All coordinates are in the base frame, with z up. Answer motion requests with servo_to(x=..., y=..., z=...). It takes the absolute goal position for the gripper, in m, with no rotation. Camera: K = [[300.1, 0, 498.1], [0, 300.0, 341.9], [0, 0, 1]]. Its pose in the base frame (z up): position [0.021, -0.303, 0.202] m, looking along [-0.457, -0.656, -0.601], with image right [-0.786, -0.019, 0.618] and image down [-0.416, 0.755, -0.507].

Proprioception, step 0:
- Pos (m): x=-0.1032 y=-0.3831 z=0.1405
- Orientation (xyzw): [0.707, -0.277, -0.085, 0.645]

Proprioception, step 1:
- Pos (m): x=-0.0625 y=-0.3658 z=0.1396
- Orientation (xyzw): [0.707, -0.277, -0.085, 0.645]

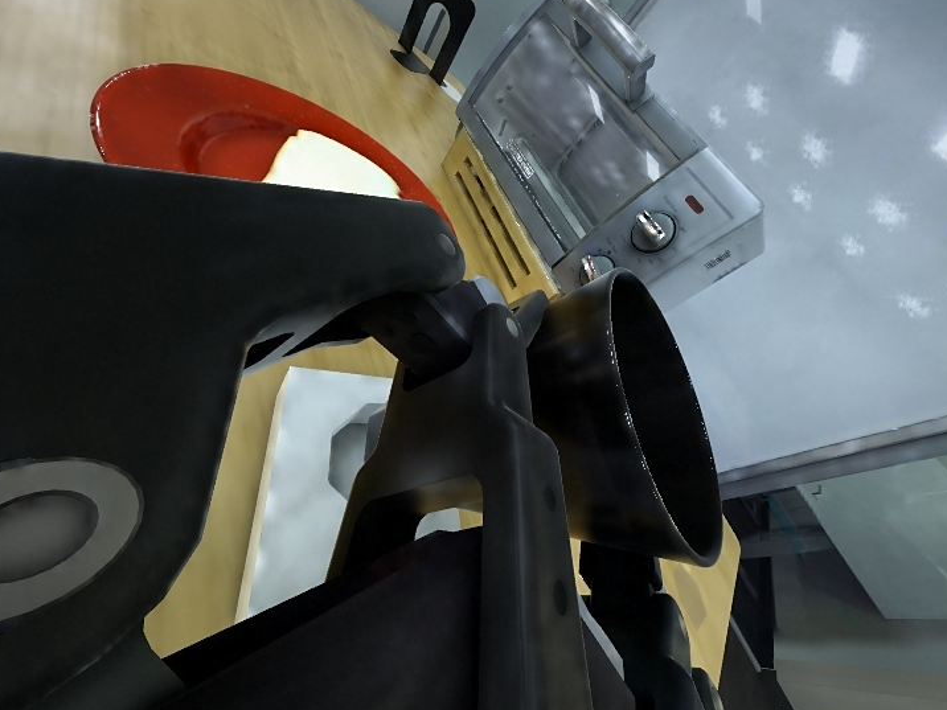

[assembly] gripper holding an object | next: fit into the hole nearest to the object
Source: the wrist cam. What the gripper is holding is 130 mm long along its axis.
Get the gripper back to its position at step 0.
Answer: servo_to(x=-0.1032, y=-0.3831, z=0.1405)
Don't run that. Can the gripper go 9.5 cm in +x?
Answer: servo_to(x=0.0325, y=-0.3658, z=0.1396)
